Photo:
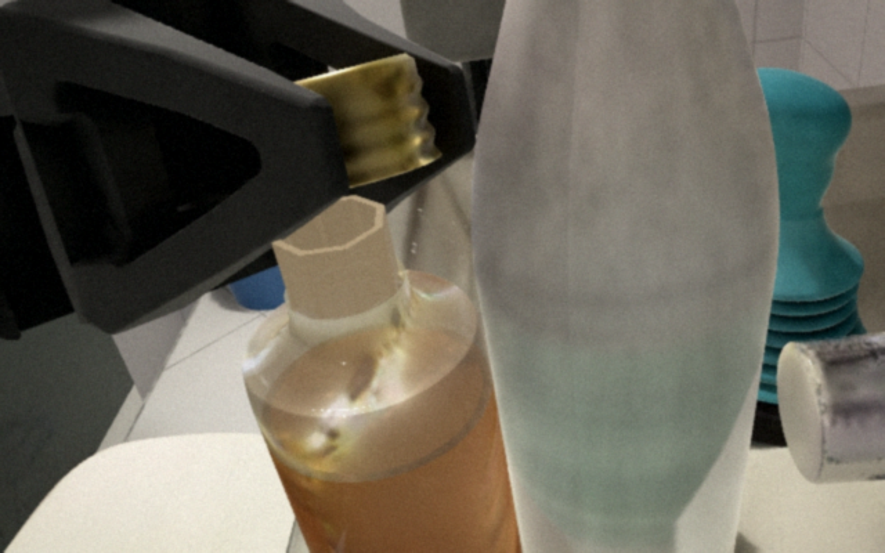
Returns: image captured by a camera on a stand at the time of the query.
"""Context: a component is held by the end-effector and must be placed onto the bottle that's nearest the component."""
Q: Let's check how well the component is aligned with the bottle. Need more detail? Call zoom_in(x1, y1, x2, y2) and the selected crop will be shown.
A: zoom_in(220, 0, 560, 340)
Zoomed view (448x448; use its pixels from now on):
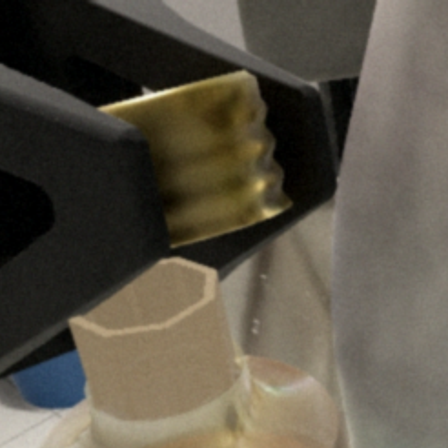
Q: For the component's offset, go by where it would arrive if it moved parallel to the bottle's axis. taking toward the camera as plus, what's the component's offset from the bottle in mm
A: -2 mm
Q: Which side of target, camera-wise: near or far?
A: Far.
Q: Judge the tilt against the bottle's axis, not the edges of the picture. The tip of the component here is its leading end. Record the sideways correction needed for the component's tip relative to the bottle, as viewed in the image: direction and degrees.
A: Left, 2°
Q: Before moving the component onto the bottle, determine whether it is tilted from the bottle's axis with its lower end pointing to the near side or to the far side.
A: Near side
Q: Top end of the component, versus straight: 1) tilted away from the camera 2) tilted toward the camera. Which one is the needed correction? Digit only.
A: 2
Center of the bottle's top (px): (144, 294)
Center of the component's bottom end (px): (196, 227)
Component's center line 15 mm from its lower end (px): (165, 115)
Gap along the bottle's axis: 7 mm
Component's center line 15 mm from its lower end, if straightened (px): (172, 120)
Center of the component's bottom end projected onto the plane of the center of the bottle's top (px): (206, 273)
